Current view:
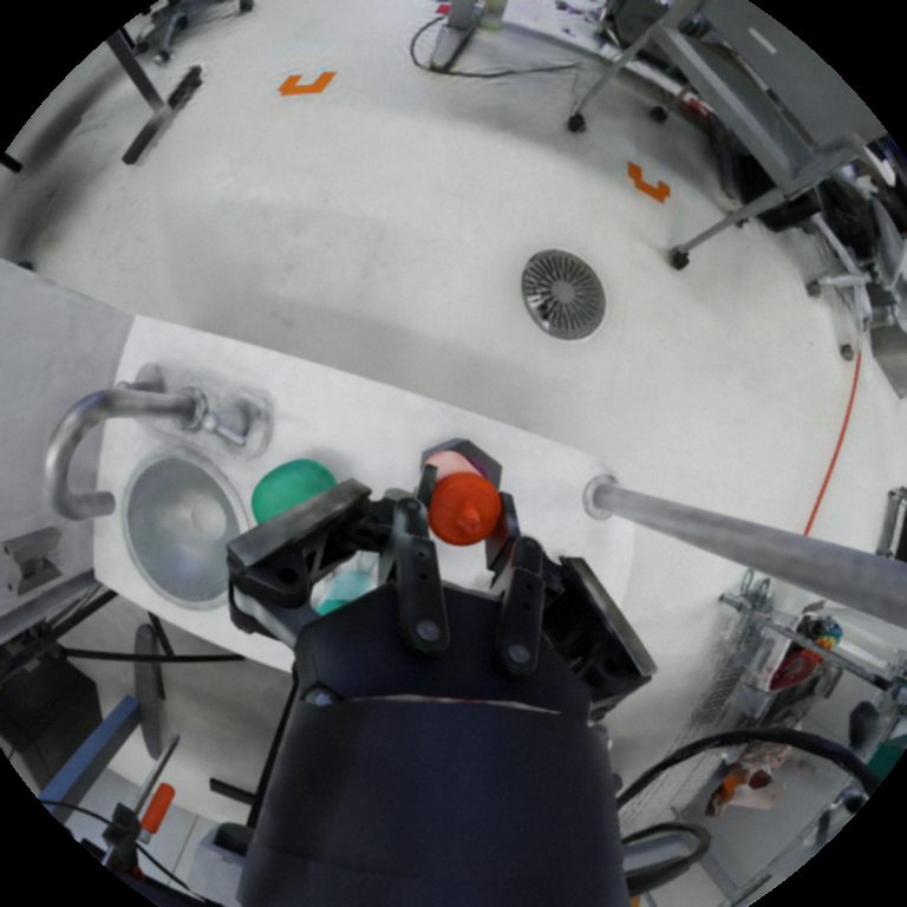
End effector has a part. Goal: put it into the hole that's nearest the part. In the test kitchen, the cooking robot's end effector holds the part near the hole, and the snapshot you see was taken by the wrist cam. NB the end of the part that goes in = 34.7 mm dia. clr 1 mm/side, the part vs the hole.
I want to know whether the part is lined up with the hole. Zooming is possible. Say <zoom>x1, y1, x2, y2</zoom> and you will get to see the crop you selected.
<zoom>370, 390, 540, 560</zoom>
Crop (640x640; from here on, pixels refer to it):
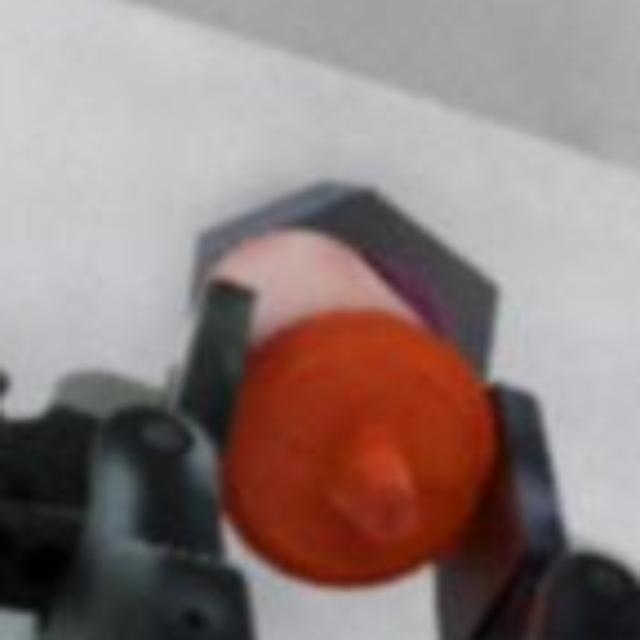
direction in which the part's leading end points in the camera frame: [-0.11, -0.12, 0.99]
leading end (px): x=289, y=325
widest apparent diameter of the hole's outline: 200 px
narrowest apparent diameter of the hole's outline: 194 px
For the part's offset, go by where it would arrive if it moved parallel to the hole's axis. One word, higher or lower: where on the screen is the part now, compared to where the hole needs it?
higher
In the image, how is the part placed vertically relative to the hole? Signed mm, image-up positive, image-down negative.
+6.2 mm
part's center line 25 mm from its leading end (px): x=303, y=353
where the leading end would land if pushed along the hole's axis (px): x=286, y=322
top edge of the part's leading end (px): x=290, y=229
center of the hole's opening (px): x=349, y=354
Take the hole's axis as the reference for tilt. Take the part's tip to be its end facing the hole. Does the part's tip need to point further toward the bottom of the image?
Yes
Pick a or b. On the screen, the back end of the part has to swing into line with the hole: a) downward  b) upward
b
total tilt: 4°
